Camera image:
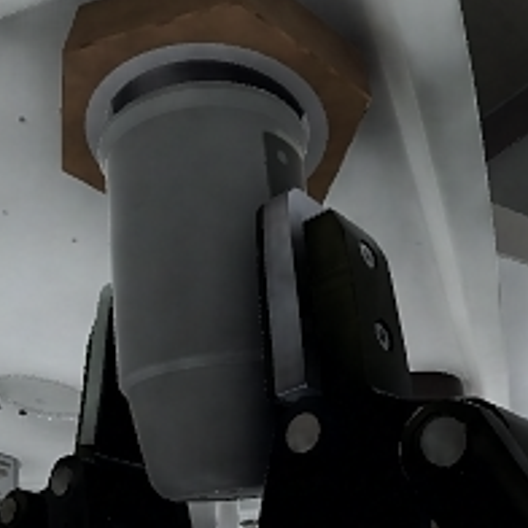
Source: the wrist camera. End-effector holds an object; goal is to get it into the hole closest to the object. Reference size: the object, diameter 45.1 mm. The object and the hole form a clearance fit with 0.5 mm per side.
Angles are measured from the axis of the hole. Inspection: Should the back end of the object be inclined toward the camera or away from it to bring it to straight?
The back end should be inclined 6° toward the camera.
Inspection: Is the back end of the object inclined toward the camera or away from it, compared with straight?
The back end is inclined 6° away from the camera.
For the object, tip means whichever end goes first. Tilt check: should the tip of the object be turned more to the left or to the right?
right
